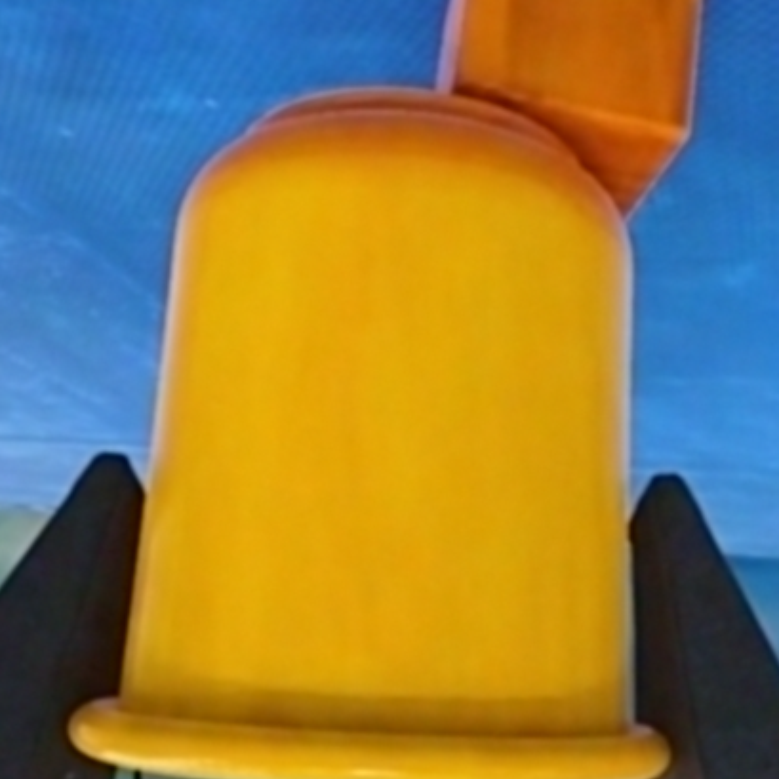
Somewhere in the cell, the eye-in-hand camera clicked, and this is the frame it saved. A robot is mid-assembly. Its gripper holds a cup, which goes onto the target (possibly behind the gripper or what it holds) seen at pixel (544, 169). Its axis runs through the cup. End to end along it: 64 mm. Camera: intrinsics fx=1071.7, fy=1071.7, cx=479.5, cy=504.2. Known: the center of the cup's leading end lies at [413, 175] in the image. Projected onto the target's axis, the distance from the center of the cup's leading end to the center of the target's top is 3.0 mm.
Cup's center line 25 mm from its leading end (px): [399, 391]
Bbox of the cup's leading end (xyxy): [241, 86, 583, 240]
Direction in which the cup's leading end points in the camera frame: [0.05, -0.99, 0.14]
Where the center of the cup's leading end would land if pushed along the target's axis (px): [417, 150]

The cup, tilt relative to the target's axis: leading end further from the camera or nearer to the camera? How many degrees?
Nearer, 4°

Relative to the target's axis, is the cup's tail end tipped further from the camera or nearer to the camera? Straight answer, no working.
Further

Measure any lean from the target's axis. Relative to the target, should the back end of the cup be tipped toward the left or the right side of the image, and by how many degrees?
Toward the left side, 4 degrees

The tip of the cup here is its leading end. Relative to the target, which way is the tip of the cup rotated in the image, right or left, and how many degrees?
Left, 4 degrees

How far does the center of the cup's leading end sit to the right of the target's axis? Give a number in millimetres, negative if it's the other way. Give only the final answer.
-15

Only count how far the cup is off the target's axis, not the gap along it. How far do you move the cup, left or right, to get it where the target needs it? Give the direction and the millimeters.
15 mm right
